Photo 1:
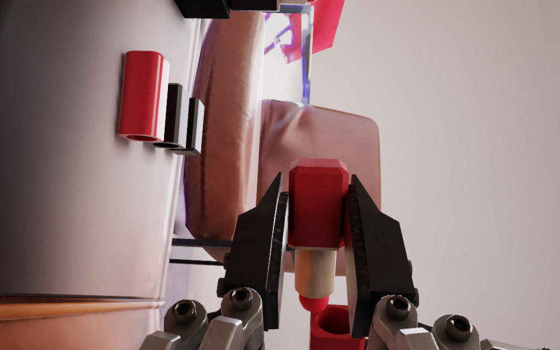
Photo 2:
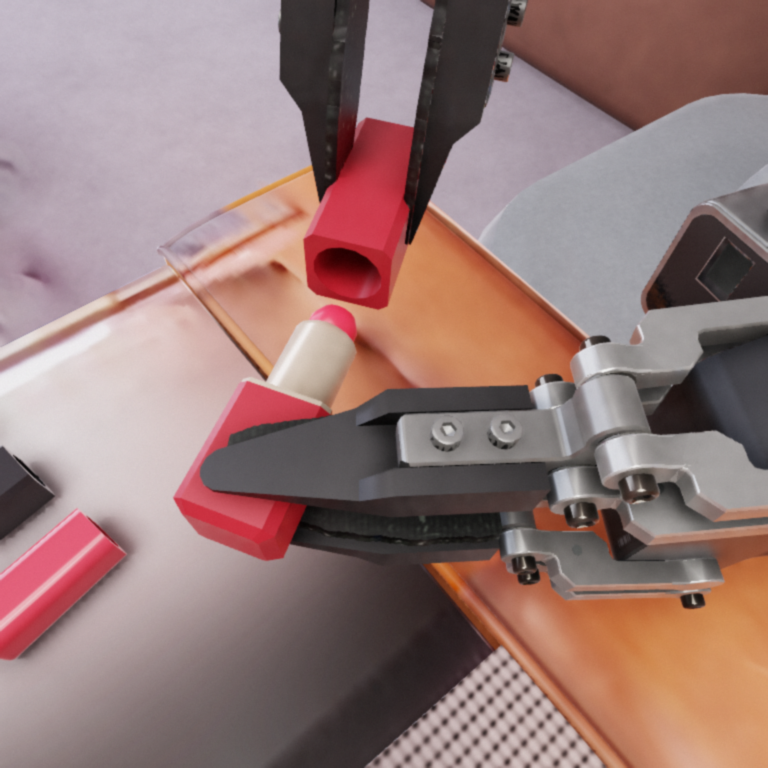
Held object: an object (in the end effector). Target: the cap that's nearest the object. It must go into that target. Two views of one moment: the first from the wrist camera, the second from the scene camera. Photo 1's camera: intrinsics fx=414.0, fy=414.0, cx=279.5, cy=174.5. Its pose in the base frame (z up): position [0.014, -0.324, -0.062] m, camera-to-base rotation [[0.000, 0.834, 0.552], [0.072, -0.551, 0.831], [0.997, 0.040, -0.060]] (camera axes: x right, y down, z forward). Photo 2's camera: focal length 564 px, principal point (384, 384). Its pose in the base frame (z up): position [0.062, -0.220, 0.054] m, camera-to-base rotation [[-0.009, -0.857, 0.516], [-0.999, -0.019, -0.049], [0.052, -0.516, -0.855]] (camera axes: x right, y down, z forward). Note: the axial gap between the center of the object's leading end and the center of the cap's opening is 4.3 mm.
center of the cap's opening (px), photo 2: (347, 274)
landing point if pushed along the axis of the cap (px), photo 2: (346, 299)
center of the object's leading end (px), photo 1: (313, 309)
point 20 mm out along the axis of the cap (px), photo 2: (320, 340)
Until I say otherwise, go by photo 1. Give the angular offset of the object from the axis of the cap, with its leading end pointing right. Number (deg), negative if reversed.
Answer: 1
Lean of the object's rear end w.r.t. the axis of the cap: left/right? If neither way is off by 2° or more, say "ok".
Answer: ok
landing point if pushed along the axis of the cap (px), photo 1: (313, 318)
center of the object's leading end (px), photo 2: (340, 312)
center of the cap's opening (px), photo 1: (336, 320)
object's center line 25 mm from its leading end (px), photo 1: (315, 250)
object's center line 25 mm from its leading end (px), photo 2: (298, 395)
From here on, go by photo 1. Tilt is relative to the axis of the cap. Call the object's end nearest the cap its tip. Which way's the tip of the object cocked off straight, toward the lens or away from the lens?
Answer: Toward
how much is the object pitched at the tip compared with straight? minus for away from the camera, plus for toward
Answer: +5°
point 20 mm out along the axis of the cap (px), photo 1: (339, 276)
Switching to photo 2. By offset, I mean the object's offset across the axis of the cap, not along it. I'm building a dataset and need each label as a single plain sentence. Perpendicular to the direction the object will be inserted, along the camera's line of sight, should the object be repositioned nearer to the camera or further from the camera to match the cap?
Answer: It should be repositioned nearer to the camera.
